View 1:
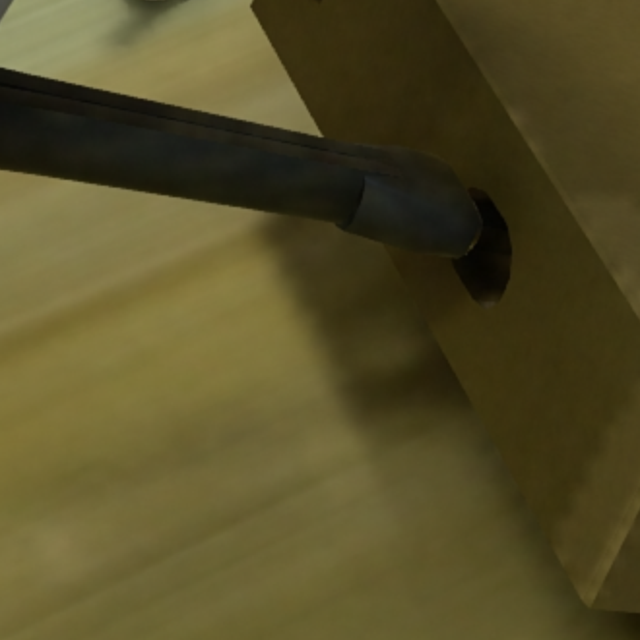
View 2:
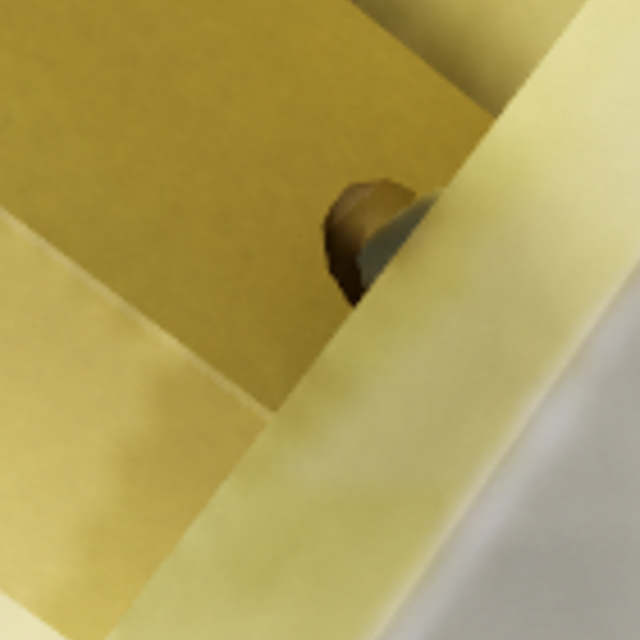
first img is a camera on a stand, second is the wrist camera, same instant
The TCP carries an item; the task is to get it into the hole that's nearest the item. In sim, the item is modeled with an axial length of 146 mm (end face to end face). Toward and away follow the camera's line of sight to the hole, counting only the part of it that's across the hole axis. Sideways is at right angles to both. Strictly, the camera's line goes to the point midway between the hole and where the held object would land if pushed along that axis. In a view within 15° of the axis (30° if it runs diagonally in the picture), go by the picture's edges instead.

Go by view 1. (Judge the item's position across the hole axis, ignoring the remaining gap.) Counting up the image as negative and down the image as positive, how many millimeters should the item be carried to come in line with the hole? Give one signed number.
+3.3 mm
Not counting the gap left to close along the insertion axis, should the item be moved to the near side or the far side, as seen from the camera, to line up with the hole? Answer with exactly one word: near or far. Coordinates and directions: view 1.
far
